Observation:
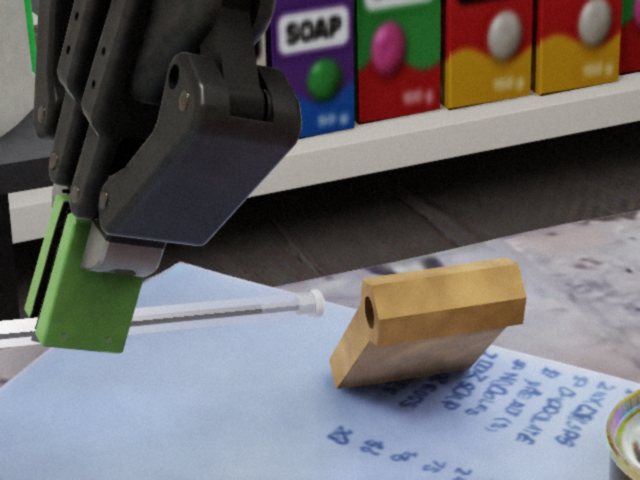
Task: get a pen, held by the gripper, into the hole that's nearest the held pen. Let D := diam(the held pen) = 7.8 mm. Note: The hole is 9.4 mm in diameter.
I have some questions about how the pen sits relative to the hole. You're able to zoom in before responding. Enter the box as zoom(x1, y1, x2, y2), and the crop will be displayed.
zoom(190, 160, 430, 400)
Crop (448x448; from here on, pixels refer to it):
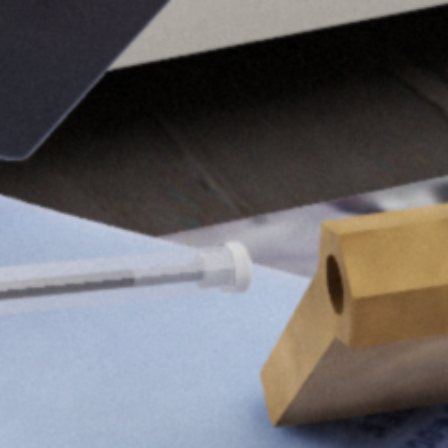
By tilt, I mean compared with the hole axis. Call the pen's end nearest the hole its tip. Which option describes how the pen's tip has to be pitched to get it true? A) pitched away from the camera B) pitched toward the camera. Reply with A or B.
B
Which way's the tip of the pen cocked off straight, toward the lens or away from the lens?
Away
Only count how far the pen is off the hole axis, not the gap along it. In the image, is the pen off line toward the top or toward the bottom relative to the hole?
Toward the top
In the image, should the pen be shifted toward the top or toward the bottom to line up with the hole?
Toward the bottom
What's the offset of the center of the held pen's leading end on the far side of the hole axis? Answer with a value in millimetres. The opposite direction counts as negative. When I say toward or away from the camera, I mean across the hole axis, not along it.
-5.3
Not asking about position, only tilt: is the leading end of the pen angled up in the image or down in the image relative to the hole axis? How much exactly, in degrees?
down, 3°
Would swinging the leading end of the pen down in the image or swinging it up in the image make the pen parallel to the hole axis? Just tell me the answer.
up
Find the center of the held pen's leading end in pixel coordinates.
(243, 267)
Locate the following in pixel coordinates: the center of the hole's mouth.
(334, 284)
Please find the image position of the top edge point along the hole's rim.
(330, 252)
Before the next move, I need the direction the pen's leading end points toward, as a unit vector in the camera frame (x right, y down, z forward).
[0.92, -0.08, 0.38]
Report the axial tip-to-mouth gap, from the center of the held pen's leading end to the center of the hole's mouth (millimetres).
14.7 mm
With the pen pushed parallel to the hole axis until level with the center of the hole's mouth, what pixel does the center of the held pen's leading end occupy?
(338, 253)
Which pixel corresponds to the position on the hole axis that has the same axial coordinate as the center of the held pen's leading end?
(240, 298)
